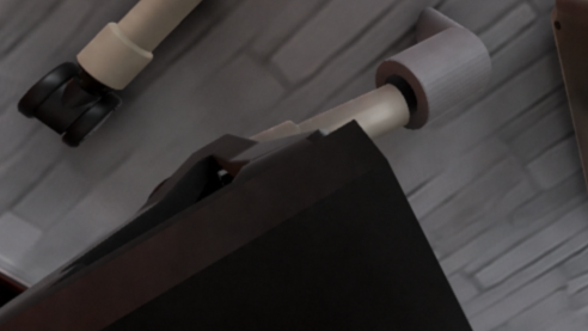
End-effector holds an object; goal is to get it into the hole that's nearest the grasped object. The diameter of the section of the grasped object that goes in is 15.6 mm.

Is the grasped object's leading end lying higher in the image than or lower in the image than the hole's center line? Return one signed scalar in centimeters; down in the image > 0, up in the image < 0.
0.20
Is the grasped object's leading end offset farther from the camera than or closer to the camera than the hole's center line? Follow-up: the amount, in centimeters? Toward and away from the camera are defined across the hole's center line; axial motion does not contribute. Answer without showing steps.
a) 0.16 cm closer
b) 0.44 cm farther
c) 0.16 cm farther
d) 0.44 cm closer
c
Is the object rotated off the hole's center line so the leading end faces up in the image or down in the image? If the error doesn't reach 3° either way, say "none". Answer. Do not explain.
down
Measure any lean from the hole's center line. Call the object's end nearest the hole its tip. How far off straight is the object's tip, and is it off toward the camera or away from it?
10°, toward the camera
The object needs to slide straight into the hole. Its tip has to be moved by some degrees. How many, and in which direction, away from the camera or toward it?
10 degrees, away from the camera.
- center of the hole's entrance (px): x=400, y=96
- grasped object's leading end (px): x=397, y=104
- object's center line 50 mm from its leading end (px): x=265, y=165
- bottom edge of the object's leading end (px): x=407, y=124
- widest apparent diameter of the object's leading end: 44 px
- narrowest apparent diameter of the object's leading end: 18 px
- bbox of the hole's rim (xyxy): [384, 74, 417, 117]
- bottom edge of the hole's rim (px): x=412, y=116
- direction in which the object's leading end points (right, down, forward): [0.88, -0.41, 0.25]
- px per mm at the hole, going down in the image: 2.9
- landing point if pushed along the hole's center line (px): x=401, y=102
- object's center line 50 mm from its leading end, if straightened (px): x=275, y=174
